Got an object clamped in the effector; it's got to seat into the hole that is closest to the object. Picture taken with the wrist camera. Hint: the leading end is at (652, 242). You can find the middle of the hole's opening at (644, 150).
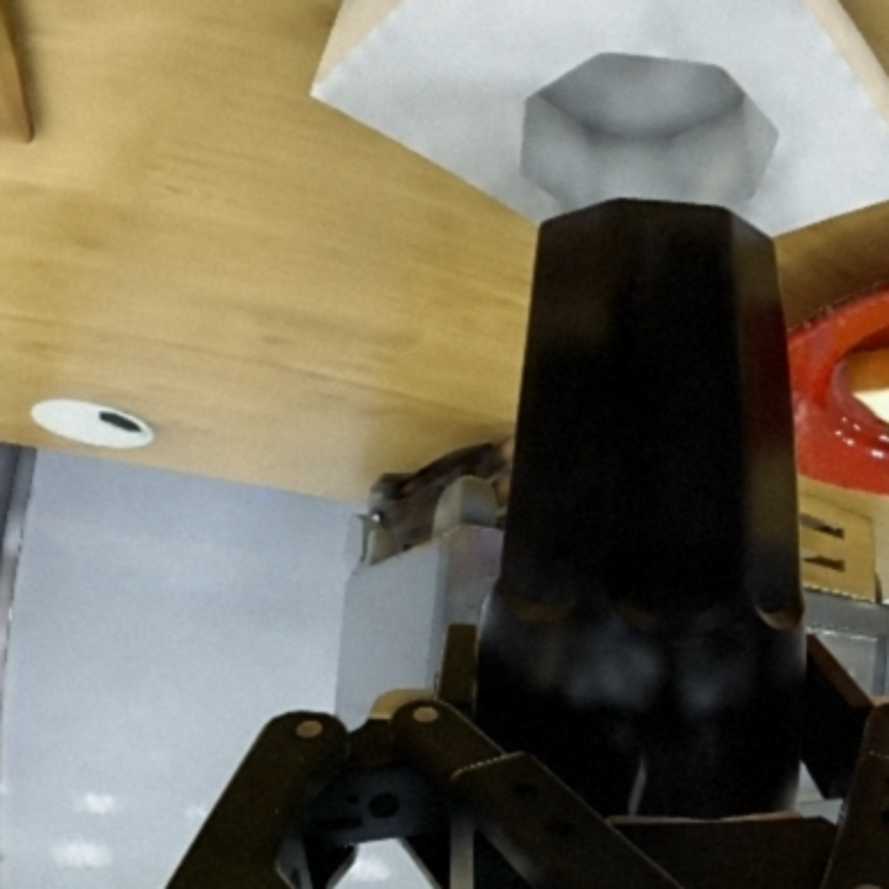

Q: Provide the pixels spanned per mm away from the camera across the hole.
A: 3.0

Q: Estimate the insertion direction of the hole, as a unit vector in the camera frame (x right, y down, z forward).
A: [0.08, -0.98, 0.16]

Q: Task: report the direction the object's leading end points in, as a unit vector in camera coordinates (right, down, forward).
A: [0.03, -0.99, -0.12]

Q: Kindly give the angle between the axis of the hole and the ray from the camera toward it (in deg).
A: 46 deg

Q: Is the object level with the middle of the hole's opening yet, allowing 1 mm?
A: no

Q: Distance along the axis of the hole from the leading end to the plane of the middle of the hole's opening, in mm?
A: 19.6 mm

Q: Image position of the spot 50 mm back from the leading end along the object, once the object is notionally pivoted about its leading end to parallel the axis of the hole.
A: (652, 451)

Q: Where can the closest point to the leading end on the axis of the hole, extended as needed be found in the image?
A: (646, 215)

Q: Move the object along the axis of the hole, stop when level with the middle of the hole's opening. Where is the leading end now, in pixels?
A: (650, 177)

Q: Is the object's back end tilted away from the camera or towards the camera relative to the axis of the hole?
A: away

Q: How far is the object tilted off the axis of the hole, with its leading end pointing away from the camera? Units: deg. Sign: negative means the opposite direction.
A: -16

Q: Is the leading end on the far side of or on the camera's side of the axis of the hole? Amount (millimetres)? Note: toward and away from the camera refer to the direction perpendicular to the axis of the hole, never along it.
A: far side, 9.5 mm

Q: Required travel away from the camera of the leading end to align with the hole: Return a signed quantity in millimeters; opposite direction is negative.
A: -9.5
